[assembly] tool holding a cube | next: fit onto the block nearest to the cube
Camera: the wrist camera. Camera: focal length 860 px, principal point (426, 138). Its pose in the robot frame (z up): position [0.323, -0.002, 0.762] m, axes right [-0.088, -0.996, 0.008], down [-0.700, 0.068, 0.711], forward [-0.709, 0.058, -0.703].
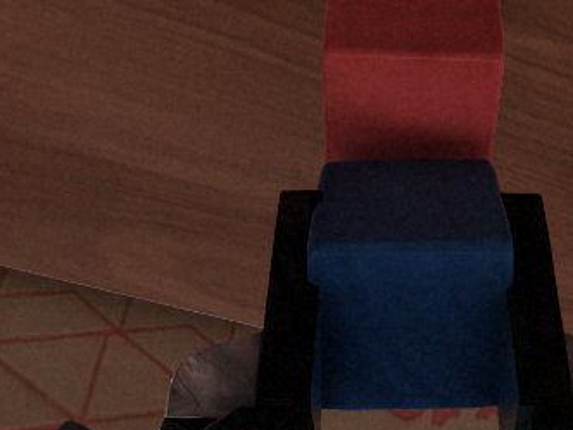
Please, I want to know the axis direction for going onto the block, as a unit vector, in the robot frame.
[0.00, 0.00, -1.00]

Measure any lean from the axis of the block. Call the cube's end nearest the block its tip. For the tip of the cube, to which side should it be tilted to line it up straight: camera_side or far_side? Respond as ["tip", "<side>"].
["tip", "camera_side"]

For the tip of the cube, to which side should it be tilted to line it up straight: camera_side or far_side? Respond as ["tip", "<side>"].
["tip", "camera_side"]

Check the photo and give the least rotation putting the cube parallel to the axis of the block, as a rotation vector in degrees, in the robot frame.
[-3, -22, 0]

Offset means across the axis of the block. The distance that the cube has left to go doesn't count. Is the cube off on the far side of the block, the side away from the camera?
Yes

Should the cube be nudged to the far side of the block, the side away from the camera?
No

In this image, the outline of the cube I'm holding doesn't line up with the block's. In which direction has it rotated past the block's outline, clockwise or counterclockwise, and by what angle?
Counterclockwise, 2°.

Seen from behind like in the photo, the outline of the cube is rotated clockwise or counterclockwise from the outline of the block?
counterclockwise

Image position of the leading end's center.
(407, 231)

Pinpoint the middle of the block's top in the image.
(407, 182)

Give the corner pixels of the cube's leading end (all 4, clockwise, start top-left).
(320, 156), (493, 155), (488, 299), (327, 302)

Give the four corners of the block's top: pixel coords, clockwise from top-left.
(319, 52), (507, 58), (473, 281), (330, 278)

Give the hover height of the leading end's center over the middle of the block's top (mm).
7.7

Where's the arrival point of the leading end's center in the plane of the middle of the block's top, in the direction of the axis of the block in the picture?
(407, 198)

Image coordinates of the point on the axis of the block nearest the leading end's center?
(406, 215)
